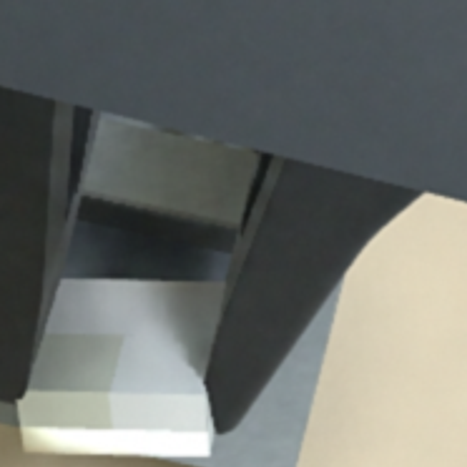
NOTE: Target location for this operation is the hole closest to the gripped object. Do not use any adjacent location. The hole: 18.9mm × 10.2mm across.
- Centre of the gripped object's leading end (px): (142, 311)
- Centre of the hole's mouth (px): (167, 259)
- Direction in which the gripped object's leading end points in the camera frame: [0.11, -0.56, 0.82]
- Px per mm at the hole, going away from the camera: 8.6
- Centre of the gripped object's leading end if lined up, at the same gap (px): (135, 384)
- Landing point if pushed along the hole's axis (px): (174, 187)
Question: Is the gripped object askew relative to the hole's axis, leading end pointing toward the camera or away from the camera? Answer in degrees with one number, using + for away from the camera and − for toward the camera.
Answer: +3
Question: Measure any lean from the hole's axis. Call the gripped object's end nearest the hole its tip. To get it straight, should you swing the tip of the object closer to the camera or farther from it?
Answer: closer
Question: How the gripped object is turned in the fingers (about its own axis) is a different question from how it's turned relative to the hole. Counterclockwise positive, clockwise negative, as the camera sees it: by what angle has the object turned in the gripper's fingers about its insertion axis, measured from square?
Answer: 16°
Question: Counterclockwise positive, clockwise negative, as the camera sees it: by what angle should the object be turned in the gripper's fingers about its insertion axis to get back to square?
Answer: -16°
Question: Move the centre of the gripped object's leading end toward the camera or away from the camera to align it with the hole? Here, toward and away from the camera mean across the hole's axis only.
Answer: Away
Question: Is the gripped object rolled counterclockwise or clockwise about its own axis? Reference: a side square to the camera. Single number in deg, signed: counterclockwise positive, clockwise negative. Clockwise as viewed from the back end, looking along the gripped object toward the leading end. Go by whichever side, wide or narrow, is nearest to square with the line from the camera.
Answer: +17
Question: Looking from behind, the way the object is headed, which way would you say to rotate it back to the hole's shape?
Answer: Clockwise.
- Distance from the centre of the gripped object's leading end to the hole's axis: 8.2 mm
